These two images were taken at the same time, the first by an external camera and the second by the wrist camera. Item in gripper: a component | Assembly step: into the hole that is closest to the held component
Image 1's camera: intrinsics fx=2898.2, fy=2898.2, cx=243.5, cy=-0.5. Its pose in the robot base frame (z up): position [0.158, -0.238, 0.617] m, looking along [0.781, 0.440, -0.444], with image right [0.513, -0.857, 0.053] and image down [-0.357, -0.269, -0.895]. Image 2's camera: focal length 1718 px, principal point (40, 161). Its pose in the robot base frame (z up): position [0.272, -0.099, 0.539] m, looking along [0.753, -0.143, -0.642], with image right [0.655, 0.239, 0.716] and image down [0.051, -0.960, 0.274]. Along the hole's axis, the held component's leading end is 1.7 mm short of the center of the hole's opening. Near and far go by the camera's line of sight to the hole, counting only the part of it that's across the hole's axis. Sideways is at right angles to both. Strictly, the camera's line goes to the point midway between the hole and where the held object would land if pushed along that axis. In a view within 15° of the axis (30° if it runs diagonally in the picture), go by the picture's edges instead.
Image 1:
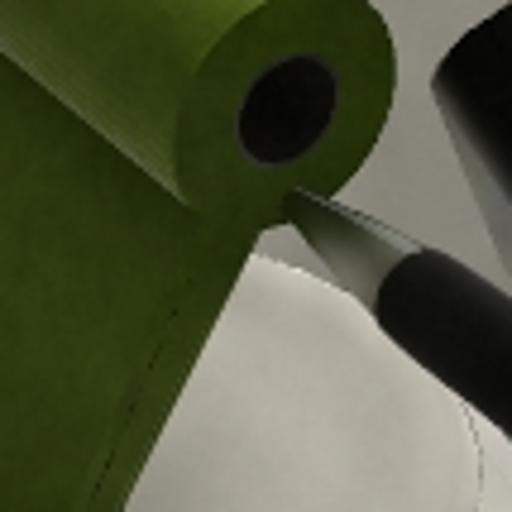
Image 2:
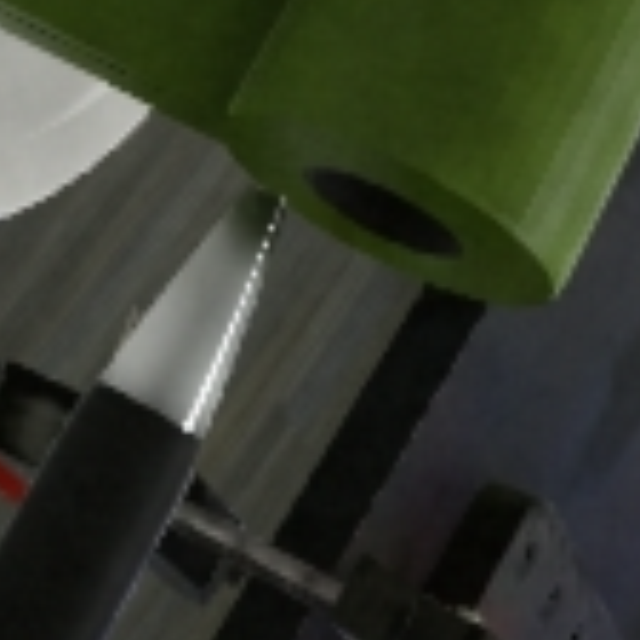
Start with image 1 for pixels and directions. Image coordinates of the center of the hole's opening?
(287, 110)

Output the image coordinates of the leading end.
(293, 200)

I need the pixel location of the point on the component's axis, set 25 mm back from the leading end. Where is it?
(450, 320)

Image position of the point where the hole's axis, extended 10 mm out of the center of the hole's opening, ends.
(344, 153)

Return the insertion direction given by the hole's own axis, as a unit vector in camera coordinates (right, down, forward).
[-0.55, -0.40, 0.73]

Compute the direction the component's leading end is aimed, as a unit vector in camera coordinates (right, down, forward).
[-0.60, -0.42, 0.69]

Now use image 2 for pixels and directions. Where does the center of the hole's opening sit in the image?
(381, 212)

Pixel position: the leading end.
(267, 195)

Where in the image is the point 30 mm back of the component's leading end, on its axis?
(78, 538)

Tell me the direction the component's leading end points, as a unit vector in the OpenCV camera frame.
[0.50, -0.86, 0.13]

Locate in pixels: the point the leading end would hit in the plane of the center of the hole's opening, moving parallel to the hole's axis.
(277, 177)

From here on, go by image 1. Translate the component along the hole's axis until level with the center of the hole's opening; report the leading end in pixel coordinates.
(283, 192)

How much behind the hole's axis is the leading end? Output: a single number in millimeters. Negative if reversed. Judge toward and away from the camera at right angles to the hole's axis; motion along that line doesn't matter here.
6.8

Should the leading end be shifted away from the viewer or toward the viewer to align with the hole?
Toward

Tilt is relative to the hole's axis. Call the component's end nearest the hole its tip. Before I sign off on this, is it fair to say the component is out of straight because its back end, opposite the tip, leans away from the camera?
Yes

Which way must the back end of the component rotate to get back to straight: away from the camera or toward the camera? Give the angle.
Toward the camera, 4°
